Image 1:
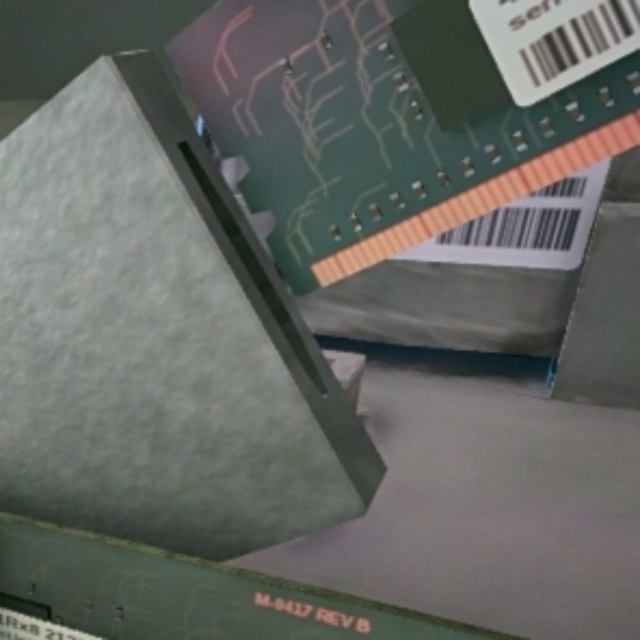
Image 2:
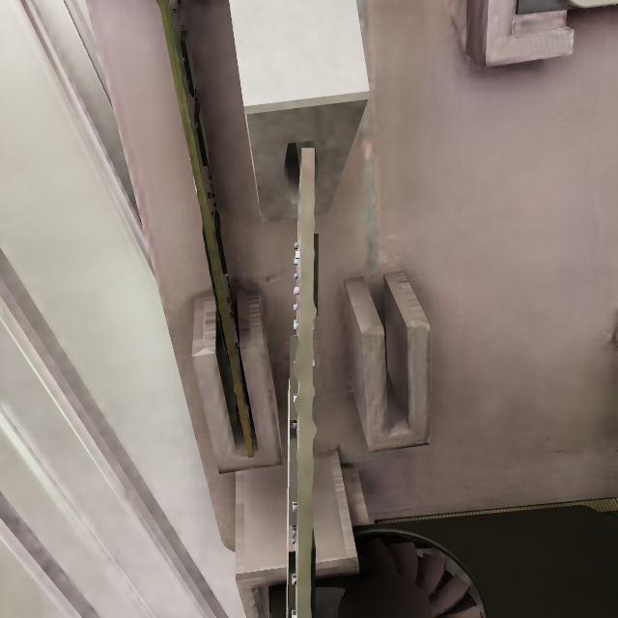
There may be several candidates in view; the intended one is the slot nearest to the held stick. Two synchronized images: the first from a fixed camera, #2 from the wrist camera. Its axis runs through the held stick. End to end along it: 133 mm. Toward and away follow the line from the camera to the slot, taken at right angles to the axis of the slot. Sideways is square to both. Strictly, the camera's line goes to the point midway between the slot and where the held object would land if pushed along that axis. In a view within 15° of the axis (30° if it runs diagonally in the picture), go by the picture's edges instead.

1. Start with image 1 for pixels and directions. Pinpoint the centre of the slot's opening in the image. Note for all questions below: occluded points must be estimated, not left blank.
(255,269)

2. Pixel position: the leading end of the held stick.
(233,173)

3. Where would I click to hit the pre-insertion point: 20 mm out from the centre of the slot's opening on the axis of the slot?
(449,161)

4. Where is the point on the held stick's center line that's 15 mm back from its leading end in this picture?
(371,88)

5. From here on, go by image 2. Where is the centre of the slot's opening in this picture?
(301,177)

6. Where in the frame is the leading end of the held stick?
(304,180)

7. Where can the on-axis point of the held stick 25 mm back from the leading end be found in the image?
(302,386)

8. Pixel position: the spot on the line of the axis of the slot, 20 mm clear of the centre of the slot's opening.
(321,322)

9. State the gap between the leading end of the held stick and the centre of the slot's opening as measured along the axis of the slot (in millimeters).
3

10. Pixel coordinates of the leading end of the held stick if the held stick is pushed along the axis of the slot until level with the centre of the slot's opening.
(301,156)

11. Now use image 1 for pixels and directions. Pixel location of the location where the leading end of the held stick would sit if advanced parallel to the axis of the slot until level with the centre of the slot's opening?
(208,189)

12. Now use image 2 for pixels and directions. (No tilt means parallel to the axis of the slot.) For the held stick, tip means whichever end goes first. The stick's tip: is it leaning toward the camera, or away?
toward

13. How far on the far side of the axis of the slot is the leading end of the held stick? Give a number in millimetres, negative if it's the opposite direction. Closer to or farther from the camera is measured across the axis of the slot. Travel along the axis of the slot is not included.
-10

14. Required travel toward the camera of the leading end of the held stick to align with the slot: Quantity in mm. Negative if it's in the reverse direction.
-10

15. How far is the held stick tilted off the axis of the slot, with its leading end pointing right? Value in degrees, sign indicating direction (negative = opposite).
9

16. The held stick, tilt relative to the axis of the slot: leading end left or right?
Right

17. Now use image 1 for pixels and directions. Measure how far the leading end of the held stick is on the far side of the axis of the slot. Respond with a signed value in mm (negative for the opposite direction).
0

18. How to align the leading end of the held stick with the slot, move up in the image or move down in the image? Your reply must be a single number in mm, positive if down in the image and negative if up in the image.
10

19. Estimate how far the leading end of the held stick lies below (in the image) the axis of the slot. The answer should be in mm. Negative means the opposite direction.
-10

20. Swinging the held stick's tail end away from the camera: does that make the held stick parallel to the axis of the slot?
Yes

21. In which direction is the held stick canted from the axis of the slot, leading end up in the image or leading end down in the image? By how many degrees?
2° up

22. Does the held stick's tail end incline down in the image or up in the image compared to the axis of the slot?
Down
